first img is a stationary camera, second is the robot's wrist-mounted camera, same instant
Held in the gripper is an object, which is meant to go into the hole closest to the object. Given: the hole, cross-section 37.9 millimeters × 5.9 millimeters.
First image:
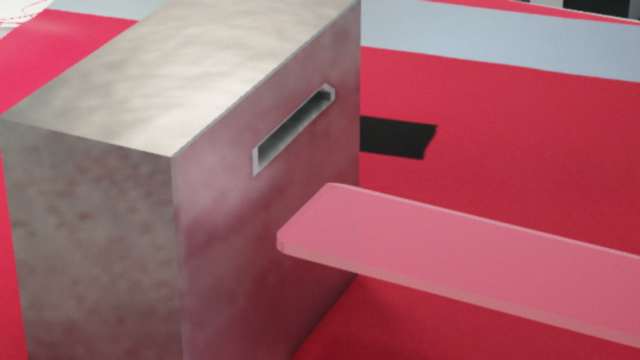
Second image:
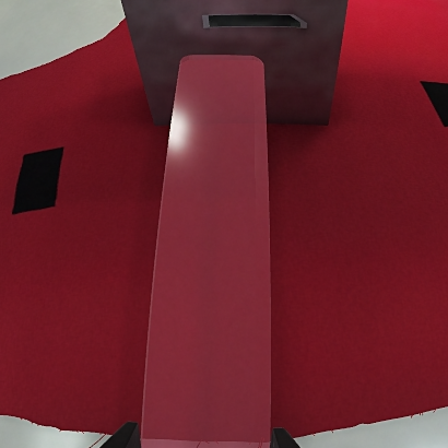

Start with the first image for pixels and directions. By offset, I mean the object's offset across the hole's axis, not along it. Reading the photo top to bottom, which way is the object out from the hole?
Toward the bottom
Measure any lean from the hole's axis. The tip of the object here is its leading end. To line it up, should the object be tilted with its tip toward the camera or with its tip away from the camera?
Tilt it 2° with its tip away from the camera.
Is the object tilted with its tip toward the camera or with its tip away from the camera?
It's tilted 2° with its tip toward the camera.
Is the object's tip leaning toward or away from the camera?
It's leaning toward the camera.
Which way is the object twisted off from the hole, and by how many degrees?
Clockwise, 3°
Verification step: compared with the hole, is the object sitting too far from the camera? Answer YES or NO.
NO
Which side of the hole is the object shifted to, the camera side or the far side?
The camera side, 4.7 mm.
